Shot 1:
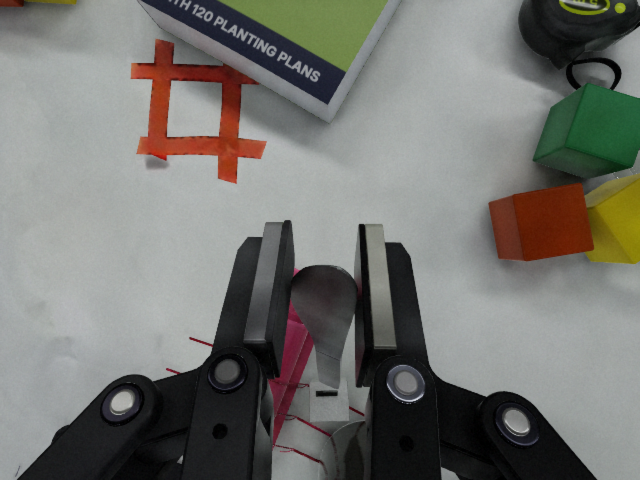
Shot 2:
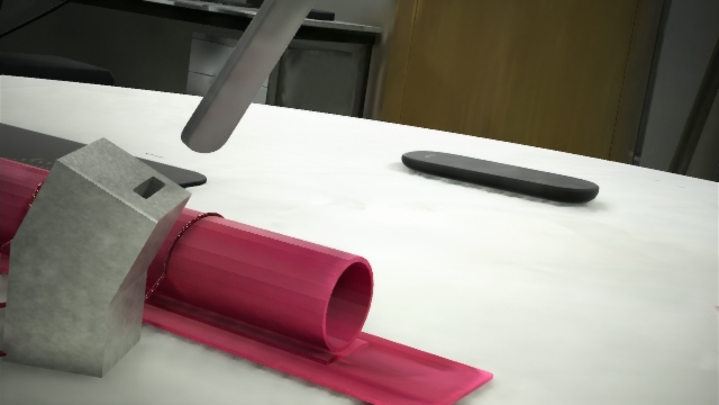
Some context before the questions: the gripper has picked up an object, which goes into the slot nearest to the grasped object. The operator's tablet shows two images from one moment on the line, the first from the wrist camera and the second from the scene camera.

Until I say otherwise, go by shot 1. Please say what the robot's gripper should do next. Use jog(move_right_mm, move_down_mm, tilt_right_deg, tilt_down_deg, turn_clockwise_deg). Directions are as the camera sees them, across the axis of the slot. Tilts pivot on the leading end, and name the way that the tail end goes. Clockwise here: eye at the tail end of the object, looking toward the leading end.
jog(-2.0, 5.5, 1, 2, -25)
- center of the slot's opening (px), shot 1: (326, 393)
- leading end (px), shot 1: (329, 383)
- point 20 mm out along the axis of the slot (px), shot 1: (326, 391)
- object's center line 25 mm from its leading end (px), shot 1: (328, 378)
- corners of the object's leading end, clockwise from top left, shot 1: (322, 378), (338, 385), (336, 389), (320, 382)
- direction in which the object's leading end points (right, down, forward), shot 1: [0.03, 0.46, 0.89]
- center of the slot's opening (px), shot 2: (149, 187)
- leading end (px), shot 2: (196, 149)
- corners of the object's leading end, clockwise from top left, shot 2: (176, 142), (207, 147), (215, 155), (185, 150)
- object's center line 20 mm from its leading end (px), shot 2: (240, 80)
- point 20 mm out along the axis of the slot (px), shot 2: (189, 119)
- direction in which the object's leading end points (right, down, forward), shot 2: [-0.56, 0.79, 0.24]
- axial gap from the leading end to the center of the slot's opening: 15 mm
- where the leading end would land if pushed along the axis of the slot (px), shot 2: (165, 201)
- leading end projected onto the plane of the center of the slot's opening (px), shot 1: (329, 385)
